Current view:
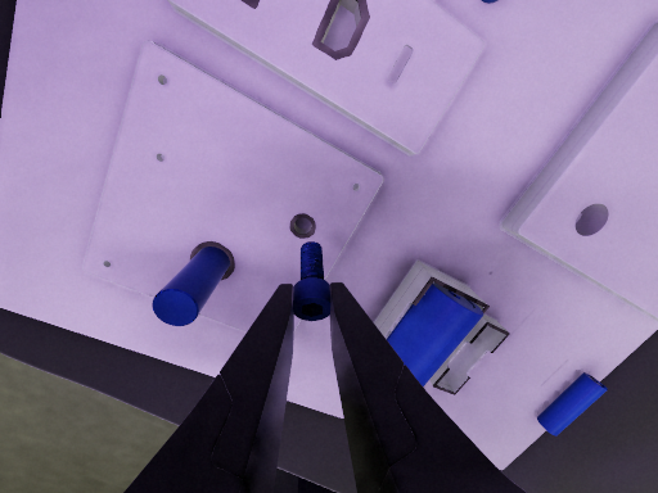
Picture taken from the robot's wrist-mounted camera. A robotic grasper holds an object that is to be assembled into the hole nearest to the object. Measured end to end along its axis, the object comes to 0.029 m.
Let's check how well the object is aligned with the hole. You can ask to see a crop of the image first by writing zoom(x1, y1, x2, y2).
zoom(220, 160, 370, 310)
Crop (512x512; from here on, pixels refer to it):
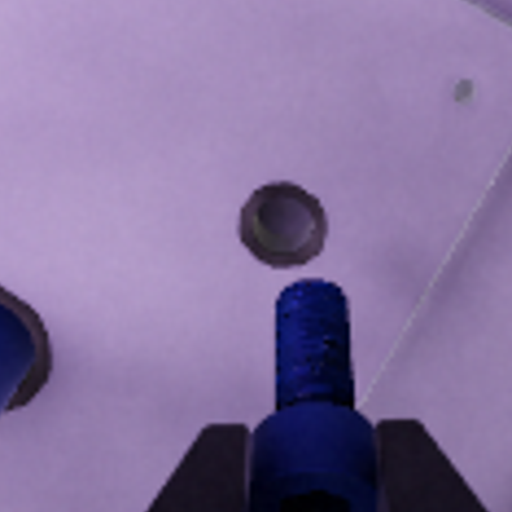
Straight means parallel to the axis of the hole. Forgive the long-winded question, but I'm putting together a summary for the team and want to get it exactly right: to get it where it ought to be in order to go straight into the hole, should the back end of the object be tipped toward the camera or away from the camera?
Toward
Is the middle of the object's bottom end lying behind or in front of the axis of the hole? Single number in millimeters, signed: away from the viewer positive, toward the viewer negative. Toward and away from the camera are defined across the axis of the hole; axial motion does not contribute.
0
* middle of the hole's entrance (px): (283, 226)
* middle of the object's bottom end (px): (311, 302)
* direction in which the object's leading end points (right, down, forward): [-0.05, -0.67, 0.74]
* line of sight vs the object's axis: 43 degrees
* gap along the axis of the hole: 30 mm
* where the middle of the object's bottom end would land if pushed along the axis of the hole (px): (310, 225)
